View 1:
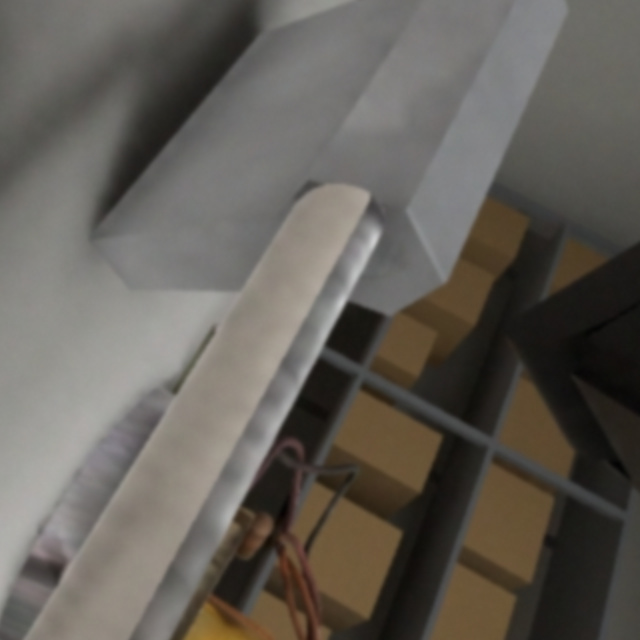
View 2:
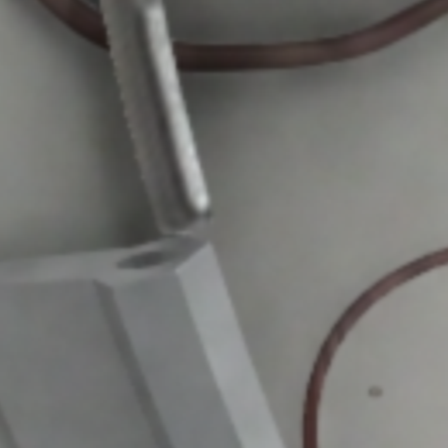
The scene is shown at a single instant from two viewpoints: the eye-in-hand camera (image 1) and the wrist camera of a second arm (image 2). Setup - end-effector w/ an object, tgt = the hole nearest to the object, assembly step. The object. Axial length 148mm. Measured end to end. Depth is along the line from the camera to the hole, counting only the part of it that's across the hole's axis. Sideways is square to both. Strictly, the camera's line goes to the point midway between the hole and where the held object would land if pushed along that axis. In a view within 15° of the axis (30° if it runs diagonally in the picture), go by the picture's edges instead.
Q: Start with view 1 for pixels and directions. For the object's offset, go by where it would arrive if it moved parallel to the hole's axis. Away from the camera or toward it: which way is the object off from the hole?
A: toward

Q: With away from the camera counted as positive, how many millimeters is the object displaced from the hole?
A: -7.3 mm

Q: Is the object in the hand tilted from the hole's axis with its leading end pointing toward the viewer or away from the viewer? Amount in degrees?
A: 0.6 degrees away

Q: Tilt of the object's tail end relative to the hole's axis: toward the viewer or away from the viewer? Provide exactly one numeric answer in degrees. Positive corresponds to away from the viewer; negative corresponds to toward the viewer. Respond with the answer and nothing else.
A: -0.6

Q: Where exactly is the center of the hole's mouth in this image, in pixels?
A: (352, 252)

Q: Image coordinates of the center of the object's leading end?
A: (342, 201)

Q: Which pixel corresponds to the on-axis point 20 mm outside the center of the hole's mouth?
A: (266, 407)

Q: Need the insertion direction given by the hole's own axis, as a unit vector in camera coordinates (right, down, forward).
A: [0.45, -0.72, 0.53]

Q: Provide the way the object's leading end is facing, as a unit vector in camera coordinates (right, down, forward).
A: [0.44, -0.72, 0.54]

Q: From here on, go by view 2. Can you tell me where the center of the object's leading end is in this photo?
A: (187, 234)

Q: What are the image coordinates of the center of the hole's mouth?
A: (148, 259)

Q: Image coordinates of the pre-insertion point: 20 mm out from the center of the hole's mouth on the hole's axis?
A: (108, 127)

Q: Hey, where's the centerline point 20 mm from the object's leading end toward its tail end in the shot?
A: (153, 105)

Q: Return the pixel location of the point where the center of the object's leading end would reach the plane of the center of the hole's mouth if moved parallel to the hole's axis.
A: (189, 238)

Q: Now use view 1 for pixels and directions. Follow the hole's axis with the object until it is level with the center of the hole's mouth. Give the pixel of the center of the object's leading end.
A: (345, 196)

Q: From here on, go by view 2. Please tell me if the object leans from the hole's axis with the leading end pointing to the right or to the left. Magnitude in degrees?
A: 0.7 degrees left

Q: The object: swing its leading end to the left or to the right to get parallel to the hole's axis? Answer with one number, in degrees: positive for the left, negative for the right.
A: -0.7
